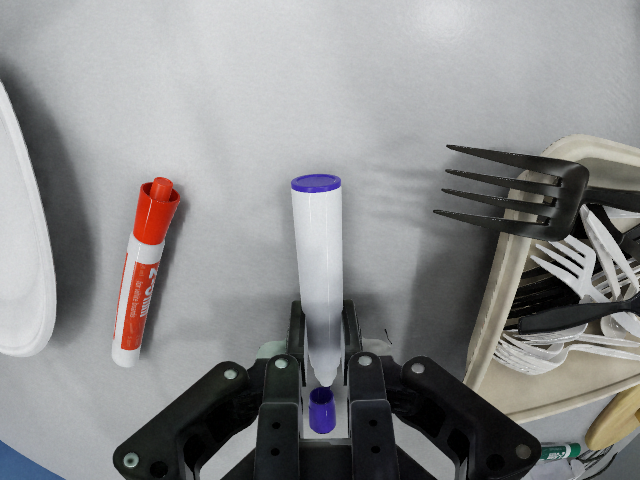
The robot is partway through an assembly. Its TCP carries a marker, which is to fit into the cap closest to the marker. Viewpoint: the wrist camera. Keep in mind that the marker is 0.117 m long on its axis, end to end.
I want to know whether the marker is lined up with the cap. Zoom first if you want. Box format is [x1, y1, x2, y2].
[280, 350, 380, 450]
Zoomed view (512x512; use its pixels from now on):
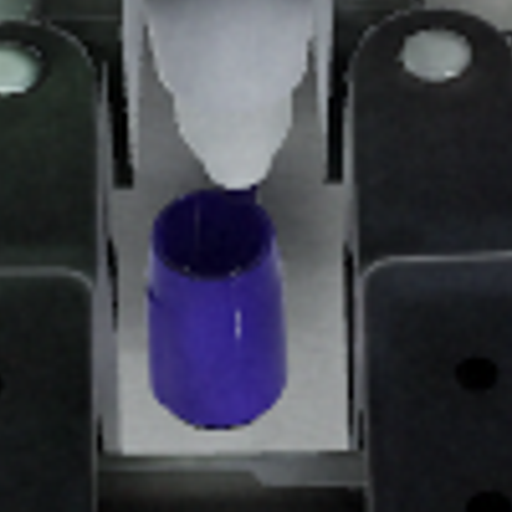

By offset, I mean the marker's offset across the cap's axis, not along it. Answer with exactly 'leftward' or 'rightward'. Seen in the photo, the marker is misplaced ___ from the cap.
rightward

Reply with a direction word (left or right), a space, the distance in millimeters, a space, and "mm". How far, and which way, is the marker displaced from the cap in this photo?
right 4 mm

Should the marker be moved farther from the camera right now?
Yes

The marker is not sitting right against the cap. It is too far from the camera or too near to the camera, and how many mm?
Too near to the camera, by 5 mm.

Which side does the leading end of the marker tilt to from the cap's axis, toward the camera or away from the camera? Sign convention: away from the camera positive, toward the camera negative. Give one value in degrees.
+1

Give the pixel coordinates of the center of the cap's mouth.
(212, 233)

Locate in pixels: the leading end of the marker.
(242, 197)

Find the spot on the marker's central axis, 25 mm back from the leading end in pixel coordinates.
(235, 44)

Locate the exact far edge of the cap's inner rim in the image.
(211, 194)

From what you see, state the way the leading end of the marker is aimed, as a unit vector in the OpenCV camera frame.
[0.05, 0.90, 0.44]

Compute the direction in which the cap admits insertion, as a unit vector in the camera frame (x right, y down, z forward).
[0.03, 0.91, 0.42]

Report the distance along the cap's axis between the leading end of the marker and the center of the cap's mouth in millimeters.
13 mm

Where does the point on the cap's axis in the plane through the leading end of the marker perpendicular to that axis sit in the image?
(209, 164)

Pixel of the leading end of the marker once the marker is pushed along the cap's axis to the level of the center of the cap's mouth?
(244, 266)

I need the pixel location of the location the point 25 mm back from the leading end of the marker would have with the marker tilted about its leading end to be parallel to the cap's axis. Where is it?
(238, 40)
